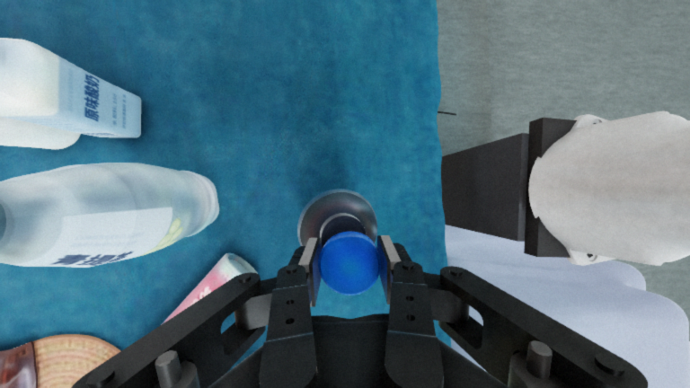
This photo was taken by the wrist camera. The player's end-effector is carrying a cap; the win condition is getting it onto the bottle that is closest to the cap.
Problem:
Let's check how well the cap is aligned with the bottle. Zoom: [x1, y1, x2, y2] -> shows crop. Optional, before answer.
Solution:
[270, 190, 410, 330]
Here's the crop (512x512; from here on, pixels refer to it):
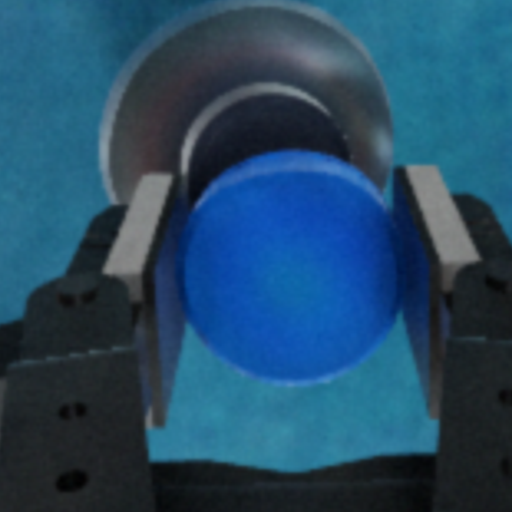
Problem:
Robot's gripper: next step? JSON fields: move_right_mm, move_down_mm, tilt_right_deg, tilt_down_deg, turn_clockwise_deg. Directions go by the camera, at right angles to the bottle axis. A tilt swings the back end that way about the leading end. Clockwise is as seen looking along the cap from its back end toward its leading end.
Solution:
{"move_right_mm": -2.7, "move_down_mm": -11.1, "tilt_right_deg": 7, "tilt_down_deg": -1, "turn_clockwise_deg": 0}
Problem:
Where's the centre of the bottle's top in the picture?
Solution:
[273, 178]
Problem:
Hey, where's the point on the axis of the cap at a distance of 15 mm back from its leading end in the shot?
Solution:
[293, 278]
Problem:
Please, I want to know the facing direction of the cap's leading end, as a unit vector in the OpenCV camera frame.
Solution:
[0.00, -0.02, 1.00]
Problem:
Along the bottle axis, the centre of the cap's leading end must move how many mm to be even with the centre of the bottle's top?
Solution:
Hard to tell from nearly end-on: roughly 0 to 6 mm. A look from the side would settle it.
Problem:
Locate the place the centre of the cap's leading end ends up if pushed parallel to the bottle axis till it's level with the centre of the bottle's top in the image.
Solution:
[289, 246]
